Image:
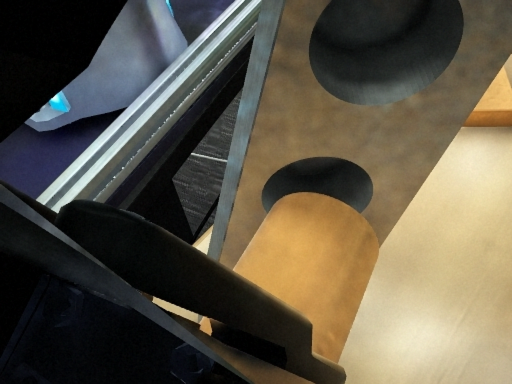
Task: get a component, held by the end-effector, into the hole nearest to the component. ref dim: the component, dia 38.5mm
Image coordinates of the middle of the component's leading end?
(322, 235)
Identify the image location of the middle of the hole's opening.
(316, 196)
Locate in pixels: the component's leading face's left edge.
(269, 224)
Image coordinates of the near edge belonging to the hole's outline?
(312, 157)
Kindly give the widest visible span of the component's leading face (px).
117 px
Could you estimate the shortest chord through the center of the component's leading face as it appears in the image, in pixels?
74 px
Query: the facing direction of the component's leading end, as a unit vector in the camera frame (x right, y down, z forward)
[0.43, -0.64, 0.64]
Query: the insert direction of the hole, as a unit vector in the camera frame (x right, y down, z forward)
[-0.01, -0.76, 0.65]
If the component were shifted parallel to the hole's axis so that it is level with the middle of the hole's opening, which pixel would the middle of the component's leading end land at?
(317, 196)
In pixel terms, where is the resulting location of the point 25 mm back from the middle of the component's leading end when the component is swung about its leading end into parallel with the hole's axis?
(330, 305)
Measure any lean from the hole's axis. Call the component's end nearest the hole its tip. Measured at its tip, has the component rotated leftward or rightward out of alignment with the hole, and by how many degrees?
Rightward, 25°
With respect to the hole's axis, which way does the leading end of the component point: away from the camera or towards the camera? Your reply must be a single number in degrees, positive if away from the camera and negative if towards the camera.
9
